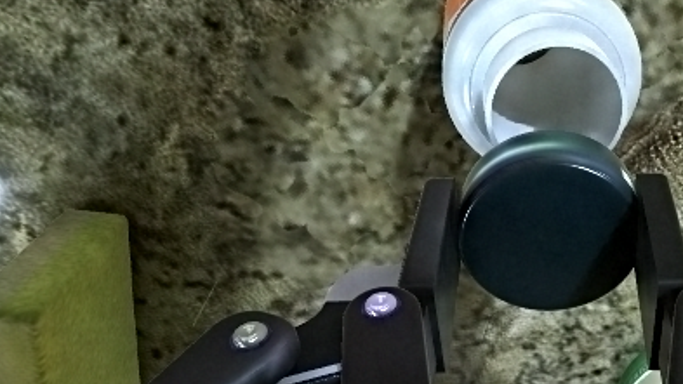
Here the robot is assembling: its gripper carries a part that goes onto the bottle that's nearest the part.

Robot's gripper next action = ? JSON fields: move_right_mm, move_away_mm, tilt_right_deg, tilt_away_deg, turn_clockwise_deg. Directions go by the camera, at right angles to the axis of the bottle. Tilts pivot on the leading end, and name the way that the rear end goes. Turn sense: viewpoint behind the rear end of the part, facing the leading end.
{"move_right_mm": 8.8, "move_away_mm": -19.1, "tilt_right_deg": 7, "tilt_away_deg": -3, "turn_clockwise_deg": 0}
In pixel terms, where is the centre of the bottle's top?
(557, 113)
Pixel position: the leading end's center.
(548, 208)
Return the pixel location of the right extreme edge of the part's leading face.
(634, 184)
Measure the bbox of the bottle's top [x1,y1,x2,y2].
[485, 40, 628, 178]
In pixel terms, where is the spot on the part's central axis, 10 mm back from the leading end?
(550, 233)
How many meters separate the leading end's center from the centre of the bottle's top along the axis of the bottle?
0.0051 m
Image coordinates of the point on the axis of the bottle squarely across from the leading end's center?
(560, 121)
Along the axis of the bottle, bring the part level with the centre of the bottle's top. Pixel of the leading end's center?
(545, 198)
